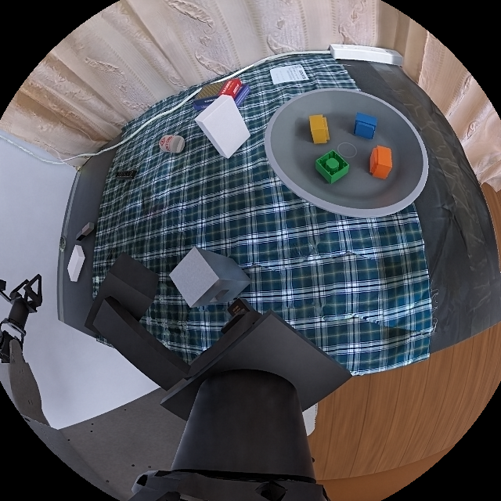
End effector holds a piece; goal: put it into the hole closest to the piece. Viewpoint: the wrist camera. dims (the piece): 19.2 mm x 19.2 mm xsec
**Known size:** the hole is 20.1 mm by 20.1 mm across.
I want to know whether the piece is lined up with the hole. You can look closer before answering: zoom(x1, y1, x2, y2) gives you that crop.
zoom(170, 260, 270, 360)
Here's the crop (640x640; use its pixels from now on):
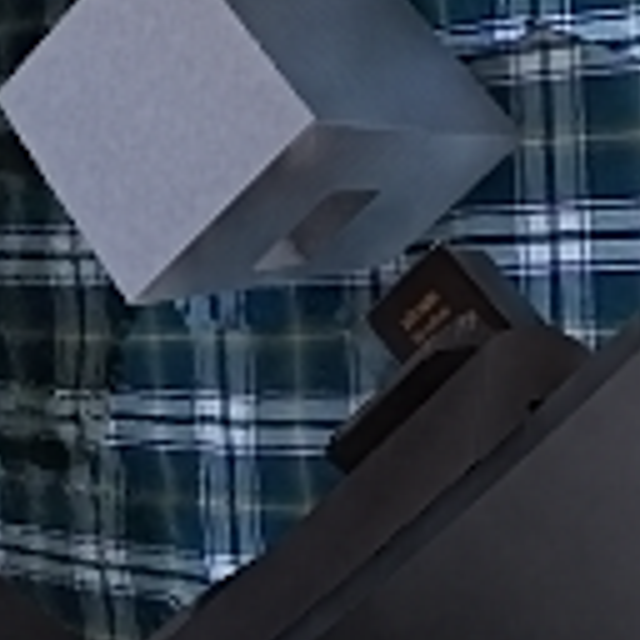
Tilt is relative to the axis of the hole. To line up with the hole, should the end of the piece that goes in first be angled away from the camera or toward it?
toward
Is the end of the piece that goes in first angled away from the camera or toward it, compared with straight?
away
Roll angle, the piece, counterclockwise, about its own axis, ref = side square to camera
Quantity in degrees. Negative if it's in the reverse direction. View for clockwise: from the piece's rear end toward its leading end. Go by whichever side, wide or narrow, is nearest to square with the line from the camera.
20
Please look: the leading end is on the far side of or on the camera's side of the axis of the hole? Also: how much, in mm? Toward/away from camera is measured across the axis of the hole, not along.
Hard to tell from this view: probably between 5.0 mm to the camera's side and 8.0 mm to the far side. A closer look or another angle would help.
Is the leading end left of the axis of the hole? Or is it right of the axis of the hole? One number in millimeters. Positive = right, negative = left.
8.4
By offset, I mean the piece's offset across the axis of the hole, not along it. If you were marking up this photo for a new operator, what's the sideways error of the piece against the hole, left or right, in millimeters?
Right, 8.4 mm
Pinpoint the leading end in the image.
(421, 279)
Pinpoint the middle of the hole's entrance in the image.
(317, 230)
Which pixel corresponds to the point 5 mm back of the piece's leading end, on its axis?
(439, 301)
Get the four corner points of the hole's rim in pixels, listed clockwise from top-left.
(247, 272), (330, 191), (383, 189), (305, 264)
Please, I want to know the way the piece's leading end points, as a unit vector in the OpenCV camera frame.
[-0.62, -0.63, 0.47]
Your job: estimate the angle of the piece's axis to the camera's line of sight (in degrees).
71 degrees
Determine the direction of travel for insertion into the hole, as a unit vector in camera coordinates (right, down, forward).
[-0.64, -0.69, 0.34]
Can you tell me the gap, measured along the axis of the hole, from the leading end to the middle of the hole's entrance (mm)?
16.4 mm
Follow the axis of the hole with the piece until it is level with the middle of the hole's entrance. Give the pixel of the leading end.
(361, 205)
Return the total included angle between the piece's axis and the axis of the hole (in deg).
9 degrees
